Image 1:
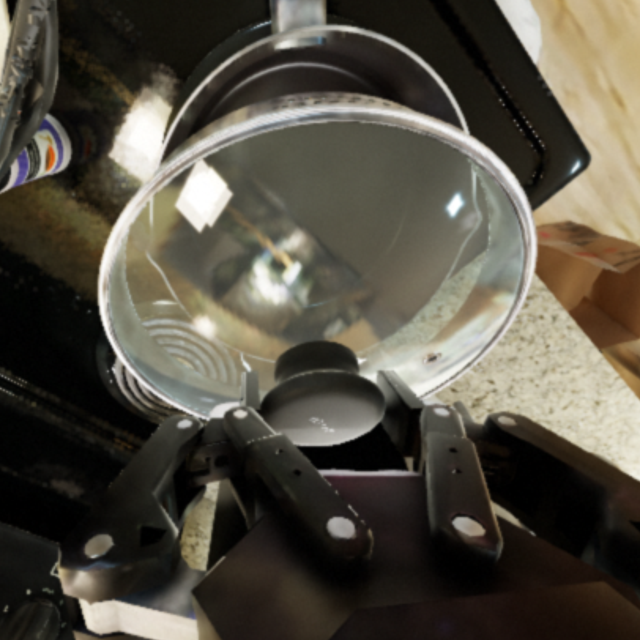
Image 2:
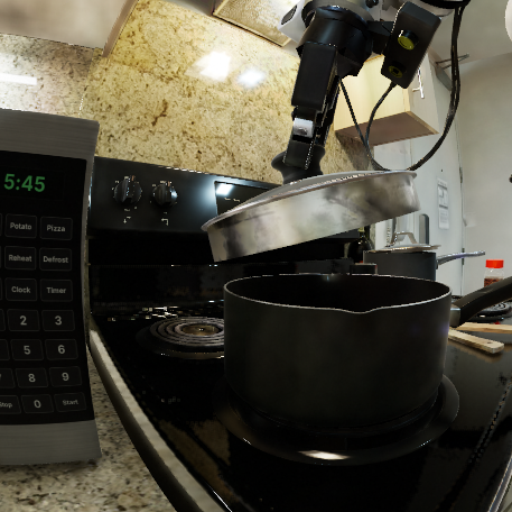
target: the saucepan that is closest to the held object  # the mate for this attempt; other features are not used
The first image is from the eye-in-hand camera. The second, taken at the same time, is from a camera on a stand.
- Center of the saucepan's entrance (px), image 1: (307, 236)
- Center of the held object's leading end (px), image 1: (300, 295)
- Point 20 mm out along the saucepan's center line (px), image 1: (310, 246)
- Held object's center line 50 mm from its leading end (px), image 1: (311, 363)
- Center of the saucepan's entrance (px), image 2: (338, 286)
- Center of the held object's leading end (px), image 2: (318, 236)
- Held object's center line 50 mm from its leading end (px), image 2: (305, 185)
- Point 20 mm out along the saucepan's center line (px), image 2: (339, 264)
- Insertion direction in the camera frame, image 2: [-0.02, 1.00, -0.08]
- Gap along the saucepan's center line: 45.7 mm
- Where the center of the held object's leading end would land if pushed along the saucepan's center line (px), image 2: (317, 285)
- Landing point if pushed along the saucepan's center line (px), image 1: (294, 265)
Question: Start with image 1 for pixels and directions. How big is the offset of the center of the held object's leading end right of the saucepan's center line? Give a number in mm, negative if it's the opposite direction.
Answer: -12.6
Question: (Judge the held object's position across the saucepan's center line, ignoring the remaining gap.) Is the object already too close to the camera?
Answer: No
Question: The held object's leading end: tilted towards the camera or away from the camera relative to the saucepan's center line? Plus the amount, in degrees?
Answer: Towards, 14°
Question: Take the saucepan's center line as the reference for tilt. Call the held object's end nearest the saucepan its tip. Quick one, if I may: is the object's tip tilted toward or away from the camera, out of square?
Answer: Toward
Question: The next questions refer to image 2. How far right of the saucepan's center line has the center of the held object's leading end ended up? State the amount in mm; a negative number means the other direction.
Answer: -20.0
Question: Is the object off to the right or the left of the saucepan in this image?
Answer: The left
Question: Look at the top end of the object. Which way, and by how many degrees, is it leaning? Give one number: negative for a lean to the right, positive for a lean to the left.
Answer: +14°
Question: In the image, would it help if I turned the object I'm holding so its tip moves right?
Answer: No
